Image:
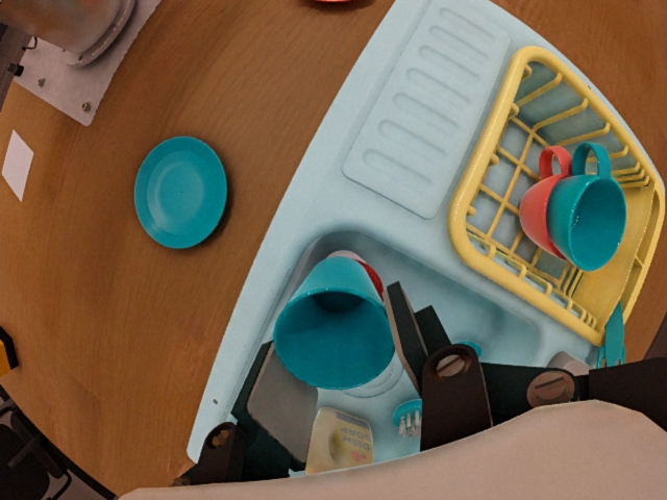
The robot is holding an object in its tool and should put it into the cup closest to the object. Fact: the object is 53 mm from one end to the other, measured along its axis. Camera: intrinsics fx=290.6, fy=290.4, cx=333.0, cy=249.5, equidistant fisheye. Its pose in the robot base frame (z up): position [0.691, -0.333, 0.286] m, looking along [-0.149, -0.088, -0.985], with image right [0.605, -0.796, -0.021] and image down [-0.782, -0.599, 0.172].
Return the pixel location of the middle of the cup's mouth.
(344, 297)
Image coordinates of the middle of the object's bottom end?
(339, 285)
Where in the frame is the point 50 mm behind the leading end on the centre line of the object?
(334, 339)
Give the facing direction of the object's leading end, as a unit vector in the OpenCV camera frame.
[0.05, -0.26, 0.96]
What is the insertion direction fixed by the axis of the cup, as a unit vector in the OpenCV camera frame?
[0.02, -0.17, 0.98]
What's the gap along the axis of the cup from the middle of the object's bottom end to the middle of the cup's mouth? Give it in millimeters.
3.5 mm
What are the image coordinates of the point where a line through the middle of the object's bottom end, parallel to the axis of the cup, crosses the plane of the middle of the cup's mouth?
(339, 283)
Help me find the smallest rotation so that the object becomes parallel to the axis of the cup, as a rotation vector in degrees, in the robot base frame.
[-2, 5, 0]
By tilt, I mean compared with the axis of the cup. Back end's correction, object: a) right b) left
a
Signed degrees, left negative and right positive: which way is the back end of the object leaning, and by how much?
-2°
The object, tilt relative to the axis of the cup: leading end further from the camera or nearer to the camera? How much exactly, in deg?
nearer, 5°
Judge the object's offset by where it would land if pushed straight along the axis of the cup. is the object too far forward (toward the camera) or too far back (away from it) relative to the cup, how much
too far forward, 7.5 mm
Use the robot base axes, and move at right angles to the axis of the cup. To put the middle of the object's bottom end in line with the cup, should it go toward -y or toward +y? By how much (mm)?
-y, 6.8 mm
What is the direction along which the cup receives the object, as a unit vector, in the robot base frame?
[0.00, 0.00, -1.00]
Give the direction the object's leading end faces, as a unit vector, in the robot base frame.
[0.09, 0.03, -1.00]
